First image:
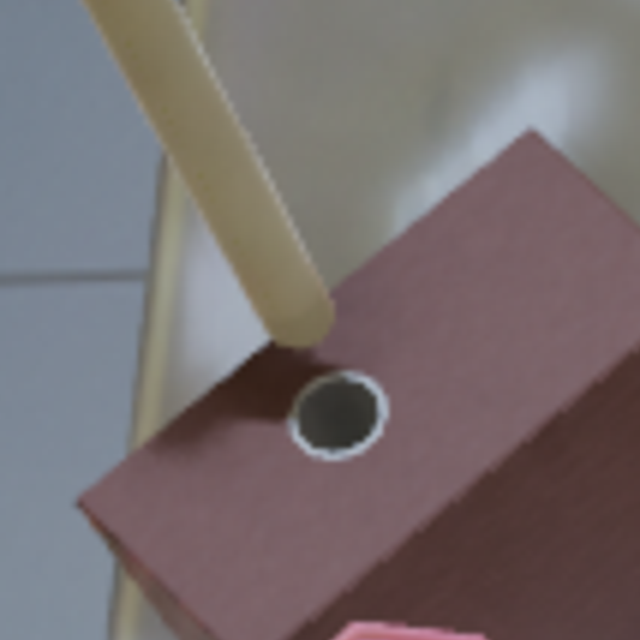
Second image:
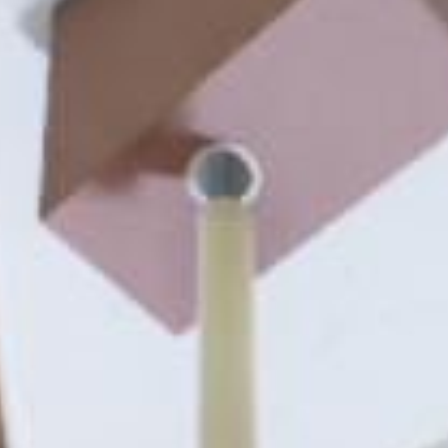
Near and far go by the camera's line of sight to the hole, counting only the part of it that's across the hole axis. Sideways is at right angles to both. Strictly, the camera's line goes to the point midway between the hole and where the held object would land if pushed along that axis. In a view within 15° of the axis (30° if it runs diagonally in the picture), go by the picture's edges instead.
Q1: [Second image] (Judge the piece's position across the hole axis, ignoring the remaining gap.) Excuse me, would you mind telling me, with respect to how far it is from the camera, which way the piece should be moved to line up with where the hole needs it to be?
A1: Farther from the camera
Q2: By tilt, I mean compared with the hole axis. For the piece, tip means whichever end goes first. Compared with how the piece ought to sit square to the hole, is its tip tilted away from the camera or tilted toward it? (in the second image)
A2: Away from the camera
